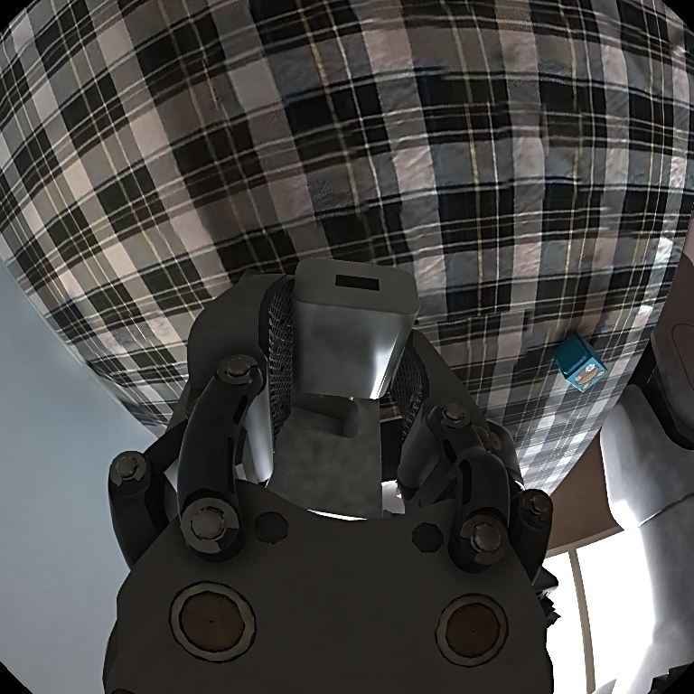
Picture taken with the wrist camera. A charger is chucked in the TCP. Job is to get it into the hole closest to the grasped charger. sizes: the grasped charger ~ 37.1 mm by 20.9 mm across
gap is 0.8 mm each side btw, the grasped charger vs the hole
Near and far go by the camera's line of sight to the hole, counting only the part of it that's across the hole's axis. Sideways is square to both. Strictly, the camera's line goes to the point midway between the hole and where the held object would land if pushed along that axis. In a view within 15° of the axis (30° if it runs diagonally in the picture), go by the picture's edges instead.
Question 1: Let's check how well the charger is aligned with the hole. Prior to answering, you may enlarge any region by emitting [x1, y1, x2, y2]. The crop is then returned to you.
[230, 170, 510, 450]
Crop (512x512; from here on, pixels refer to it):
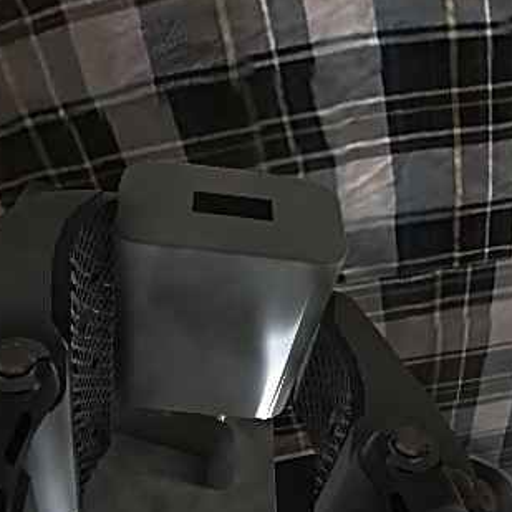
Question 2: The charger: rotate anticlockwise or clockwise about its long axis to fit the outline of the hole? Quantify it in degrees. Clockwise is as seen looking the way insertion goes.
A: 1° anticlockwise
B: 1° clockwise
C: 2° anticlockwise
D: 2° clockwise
D
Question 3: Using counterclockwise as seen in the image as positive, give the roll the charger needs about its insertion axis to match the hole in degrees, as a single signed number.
-2
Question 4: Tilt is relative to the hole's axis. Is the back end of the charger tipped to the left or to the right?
left
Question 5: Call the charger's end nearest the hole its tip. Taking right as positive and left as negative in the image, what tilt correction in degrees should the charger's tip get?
-11°
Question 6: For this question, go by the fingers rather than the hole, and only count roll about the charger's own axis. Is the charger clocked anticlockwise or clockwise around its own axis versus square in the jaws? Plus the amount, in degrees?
1° anticlockwise
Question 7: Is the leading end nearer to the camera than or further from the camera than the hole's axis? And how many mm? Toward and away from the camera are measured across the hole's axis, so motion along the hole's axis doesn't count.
5 mm further
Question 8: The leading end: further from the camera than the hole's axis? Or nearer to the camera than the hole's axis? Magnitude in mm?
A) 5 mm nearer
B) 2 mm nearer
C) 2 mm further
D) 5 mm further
D
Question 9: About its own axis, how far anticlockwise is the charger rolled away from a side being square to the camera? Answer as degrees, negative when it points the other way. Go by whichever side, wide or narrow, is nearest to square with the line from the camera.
+6
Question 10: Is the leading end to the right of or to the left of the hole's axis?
Right
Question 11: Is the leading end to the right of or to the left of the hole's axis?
Right
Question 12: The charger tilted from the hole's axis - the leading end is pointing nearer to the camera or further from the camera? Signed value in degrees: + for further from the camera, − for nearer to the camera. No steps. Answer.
+14
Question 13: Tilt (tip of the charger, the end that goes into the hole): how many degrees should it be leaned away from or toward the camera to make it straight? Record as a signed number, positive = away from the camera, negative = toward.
-14°
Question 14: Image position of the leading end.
(194, 409)
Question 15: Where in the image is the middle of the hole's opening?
(163, 437)
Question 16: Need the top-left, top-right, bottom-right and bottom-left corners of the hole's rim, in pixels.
(95, 381), (235, 422), (234, 494), (79, 454)
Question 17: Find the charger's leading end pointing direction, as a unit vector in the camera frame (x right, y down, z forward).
[-0.12, 0.62, 0.77]
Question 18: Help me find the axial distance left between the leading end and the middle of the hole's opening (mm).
9
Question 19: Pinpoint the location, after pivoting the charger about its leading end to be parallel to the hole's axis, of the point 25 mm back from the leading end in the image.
(236, 342)
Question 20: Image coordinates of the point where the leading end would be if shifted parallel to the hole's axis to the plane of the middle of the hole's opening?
(181, 429)
